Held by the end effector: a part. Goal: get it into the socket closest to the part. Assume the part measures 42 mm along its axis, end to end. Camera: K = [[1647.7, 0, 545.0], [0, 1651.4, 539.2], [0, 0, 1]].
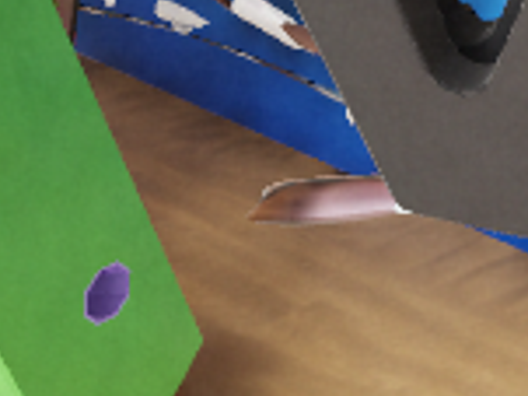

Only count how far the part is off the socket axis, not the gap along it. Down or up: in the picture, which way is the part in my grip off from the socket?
up

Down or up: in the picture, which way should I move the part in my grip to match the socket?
down

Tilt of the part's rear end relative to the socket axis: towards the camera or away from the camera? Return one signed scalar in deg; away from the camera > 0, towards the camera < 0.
-5

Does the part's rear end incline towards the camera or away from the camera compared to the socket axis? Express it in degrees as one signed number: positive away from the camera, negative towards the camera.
-5

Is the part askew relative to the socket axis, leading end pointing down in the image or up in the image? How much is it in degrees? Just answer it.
0°

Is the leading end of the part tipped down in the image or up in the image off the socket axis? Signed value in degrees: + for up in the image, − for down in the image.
0

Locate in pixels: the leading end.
[253, 203]

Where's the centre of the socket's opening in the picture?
[108, 292]

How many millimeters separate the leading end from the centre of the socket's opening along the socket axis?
17 mm

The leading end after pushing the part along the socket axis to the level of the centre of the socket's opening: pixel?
[101, 213]

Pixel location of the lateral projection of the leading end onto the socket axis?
[258, 286]

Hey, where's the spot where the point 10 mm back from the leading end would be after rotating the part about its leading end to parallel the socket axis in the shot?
[347, 198]

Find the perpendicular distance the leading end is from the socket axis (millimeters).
8 mm
